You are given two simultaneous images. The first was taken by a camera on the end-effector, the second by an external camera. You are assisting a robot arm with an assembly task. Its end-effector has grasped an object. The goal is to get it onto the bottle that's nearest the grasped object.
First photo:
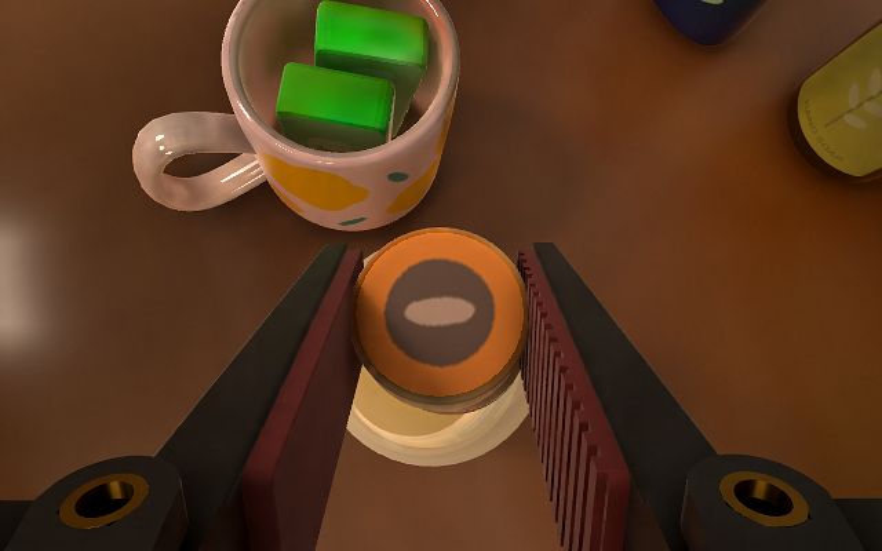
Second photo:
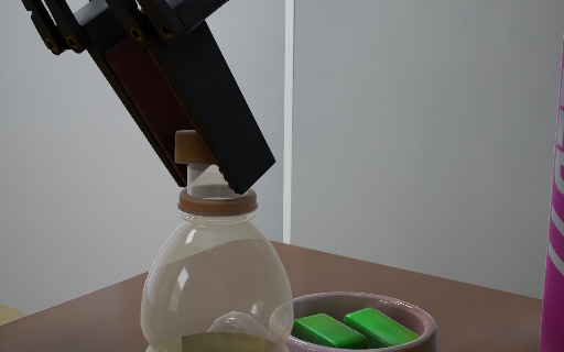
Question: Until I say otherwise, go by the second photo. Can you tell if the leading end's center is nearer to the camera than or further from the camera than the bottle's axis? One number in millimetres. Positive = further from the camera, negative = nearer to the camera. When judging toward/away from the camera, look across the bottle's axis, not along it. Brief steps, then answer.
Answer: Leading end at x=212, y=162, bottle at x=218, y=192
Gap along the axis ≈ 12.3 mm
Pushed straight on, it lands at x=212, y=190
Its miss has a component of 1.8 px further from the camera
Scale that way ≈ 0.53 px/mm
Offset = 1.8 / 0.53 = 3.4 mm
=> 3.4
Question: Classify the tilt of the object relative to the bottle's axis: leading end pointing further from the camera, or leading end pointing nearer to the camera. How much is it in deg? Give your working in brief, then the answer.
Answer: If it were straight, the object would be seen about 79° from end-on
It's seen about 87° from end-on
Its tail end leans 87 - 79 = 8° further from the camera, so its leading end points nearer to the camera
=> Nearer, 8°
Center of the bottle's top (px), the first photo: x=453, y=333
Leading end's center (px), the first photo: x=440, y=326
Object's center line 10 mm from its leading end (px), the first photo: x=439, y=315
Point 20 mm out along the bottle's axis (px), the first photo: x=467, y=323
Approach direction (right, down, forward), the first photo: [-0.10, 0.18, 0.98]
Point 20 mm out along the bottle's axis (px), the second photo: x=218, y=146
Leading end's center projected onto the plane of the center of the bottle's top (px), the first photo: x=434, y=332
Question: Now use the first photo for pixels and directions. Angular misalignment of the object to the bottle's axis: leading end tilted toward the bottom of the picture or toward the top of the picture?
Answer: Down
